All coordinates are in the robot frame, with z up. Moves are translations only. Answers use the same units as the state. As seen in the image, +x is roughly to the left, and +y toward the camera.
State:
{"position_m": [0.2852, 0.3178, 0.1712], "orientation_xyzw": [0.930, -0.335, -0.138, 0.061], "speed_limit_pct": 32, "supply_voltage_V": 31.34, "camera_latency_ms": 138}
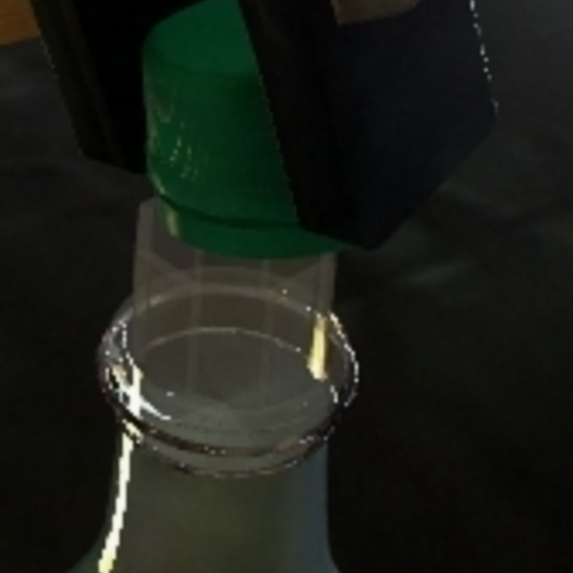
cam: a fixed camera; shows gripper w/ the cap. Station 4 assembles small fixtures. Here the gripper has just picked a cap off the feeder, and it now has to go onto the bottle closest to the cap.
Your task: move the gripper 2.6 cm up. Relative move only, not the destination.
[0.0000, 0.0000, 0.0260]

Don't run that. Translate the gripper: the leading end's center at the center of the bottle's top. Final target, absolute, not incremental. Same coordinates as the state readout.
[0.2898, 0.3175, 0.1668]

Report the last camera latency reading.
138 ms
